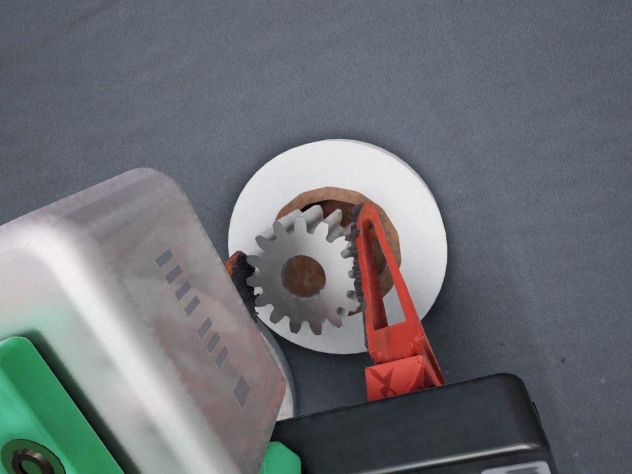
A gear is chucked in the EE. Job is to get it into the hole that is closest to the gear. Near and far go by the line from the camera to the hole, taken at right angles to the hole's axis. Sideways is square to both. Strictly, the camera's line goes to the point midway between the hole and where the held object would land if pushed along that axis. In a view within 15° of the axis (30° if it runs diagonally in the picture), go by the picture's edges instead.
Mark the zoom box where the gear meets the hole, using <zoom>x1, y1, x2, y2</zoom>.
<zoom>180, 120, 430, 370</zoom>
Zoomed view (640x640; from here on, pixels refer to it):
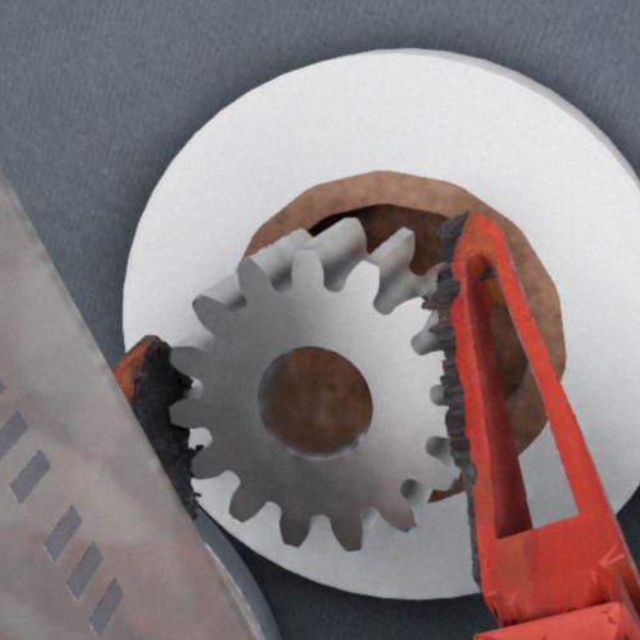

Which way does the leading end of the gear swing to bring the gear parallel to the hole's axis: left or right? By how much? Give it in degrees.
Left, 3 degrees

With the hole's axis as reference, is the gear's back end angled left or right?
Left

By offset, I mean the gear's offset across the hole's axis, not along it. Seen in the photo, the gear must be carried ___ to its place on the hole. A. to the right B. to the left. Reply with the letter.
A

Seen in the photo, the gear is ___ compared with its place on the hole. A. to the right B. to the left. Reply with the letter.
B

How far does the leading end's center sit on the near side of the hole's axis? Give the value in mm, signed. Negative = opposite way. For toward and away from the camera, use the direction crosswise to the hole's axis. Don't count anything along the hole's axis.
3.1

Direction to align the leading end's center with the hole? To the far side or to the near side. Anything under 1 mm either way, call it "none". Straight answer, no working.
Far side
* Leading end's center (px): (357, 354)
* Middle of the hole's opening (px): (389, 343)
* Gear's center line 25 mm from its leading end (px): (314, 403)
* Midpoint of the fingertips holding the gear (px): (321, 331)
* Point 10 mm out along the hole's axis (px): (379, 361)

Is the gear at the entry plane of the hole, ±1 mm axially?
No
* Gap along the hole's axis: 21.2 mm
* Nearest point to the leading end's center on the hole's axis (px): (367, 382)
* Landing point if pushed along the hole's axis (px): (381, 318)
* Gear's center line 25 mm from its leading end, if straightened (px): (321, 410)
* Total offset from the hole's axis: 4.7 mm
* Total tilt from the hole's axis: 3 degrees
